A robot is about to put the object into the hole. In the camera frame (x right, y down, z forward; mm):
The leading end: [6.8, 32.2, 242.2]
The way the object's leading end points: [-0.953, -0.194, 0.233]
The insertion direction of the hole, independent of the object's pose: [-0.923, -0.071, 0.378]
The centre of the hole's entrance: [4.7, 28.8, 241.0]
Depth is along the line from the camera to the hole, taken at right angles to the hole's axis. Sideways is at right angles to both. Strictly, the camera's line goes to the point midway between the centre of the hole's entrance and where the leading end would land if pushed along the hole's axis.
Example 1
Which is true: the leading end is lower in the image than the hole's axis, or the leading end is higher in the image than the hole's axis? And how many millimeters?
2.9 mm lower

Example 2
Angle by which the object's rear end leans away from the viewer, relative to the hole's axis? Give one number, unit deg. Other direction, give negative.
9.4

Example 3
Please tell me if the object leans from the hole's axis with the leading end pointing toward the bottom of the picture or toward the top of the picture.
Up
